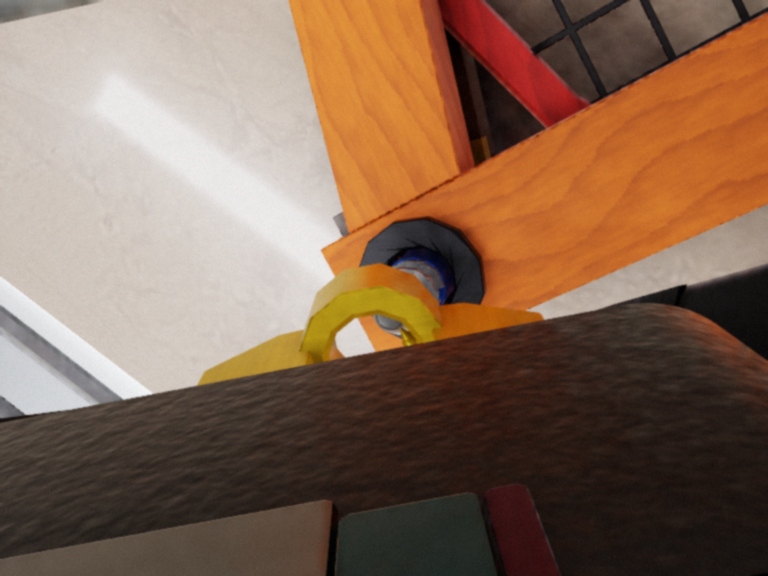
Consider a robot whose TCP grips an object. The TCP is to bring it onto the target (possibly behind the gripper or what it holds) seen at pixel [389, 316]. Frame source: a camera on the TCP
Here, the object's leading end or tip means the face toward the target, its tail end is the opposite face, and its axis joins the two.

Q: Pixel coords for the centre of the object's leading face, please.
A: (374, 329)

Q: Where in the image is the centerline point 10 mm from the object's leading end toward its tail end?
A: (374, 350)

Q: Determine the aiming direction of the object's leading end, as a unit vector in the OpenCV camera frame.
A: [-0.01, -0.27, 0.96]

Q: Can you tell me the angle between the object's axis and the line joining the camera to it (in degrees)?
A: 19°

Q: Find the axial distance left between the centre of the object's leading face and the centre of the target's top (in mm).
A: 8.7 mm

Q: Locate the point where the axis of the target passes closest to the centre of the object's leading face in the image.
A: (375, 331)

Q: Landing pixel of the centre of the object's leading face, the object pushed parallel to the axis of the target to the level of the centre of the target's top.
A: (388, 314)

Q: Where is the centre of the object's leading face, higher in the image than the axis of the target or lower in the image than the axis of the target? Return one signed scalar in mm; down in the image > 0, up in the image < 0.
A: -0.4

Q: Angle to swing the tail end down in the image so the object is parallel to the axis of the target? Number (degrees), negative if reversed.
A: -1

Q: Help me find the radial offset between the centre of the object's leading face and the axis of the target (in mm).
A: 0.5 mm
